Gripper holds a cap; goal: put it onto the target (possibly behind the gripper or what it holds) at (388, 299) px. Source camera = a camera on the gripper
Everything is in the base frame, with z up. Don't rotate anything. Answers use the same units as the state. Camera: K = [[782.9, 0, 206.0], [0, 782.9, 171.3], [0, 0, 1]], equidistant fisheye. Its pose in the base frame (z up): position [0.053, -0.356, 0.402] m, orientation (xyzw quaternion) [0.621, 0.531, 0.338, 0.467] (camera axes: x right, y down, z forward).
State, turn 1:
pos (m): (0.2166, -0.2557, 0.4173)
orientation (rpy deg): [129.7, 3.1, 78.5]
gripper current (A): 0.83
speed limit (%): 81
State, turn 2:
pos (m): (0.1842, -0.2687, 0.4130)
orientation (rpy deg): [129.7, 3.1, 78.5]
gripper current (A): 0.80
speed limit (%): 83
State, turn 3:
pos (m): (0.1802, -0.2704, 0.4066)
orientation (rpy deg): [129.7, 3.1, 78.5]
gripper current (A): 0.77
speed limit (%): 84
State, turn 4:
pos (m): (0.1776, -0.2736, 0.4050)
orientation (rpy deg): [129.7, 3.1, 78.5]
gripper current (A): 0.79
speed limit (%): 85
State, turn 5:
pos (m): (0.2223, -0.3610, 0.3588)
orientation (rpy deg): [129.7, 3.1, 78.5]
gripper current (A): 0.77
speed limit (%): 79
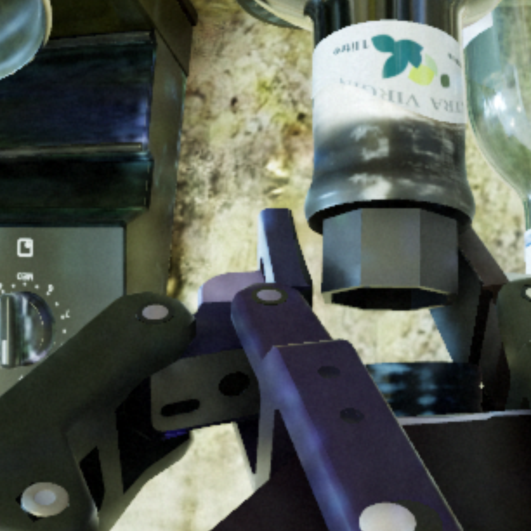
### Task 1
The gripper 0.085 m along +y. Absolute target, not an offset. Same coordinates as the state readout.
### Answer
(0.2223, -0.2760, 0.3588)

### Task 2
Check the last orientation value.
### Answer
[129.7, 3.1, 78.5]
